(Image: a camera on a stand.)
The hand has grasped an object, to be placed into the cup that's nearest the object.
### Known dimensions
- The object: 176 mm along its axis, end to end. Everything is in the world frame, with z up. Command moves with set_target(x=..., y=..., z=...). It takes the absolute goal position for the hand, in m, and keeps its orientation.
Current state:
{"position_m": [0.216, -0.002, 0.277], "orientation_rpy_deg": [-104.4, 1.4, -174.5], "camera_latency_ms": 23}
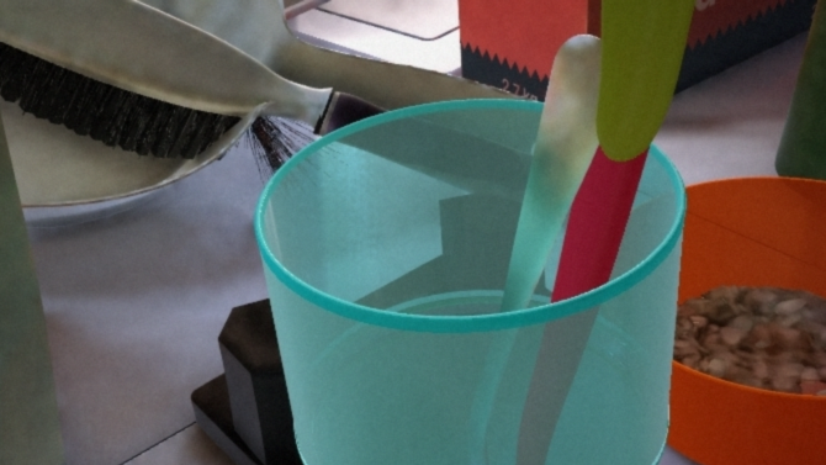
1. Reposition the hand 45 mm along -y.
set_target(x=0.216, y=-0.047, z=0.277)
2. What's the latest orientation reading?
[-104.4, 1.4, -174.5]
